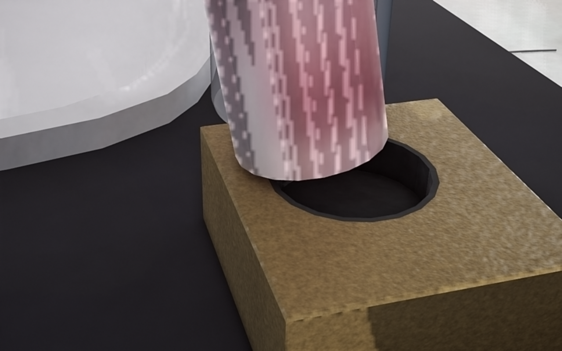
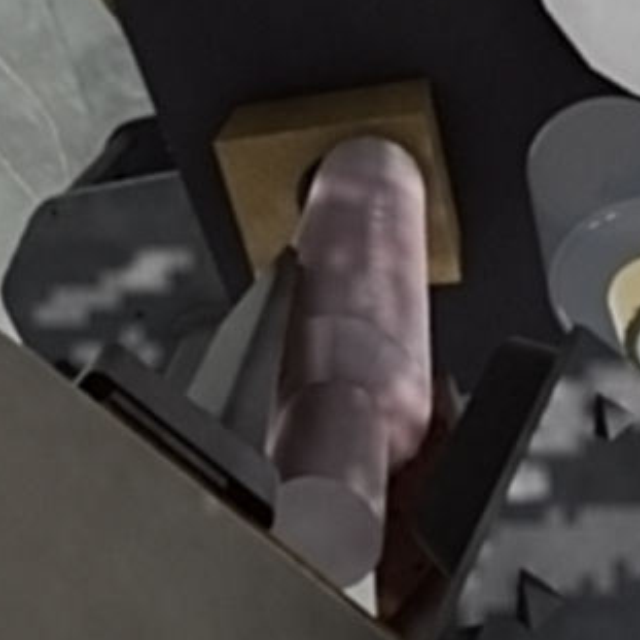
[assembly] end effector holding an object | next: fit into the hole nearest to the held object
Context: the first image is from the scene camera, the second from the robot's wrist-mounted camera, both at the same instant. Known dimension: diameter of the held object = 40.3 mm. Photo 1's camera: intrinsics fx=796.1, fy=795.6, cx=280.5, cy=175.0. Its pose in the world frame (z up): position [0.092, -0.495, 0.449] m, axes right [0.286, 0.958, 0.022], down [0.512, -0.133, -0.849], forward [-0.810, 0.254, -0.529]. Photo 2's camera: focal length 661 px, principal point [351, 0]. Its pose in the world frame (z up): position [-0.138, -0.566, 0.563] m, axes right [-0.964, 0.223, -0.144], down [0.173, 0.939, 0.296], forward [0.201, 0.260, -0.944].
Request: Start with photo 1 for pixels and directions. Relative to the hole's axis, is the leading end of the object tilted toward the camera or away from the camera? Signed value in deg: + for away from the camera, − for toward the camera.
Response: -2
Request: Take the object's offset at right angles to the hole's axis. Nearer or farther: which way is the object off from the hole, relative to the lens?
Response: Farther
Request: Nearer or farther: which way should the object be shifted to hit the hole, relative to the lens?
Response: Nearer
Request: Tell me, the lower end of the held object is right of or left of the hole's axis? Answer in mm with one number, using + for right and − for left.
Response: -11.4
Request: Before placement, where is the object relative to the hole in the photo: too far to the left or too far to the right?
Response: It's too far to the left.
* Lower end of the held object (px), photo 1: [311, 141]
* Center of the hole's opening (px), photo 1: [352, 172]
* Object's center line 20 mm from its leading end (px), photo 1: [300, 71]
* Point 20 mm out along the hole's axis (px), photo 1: [358, 104]
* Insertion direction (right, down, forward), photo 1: [-0.02, 0.85, 0.53]
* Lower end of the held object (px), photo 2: [369, 188]
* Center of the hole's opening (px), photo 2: [351, 201]
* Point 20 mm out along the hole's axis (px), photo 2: [343, 233]
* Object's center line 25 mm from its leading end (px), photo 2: [364, 217]
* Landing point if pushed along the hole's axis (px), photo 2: [370, 180]
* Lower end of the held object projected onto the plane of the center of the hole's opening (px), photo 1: [310, 158]
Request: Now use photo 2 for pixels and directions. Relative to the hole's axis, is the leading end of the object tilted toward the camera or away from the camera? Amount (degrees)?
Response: 11° away
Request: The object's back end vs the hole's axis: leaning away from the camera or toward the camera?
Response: Toward
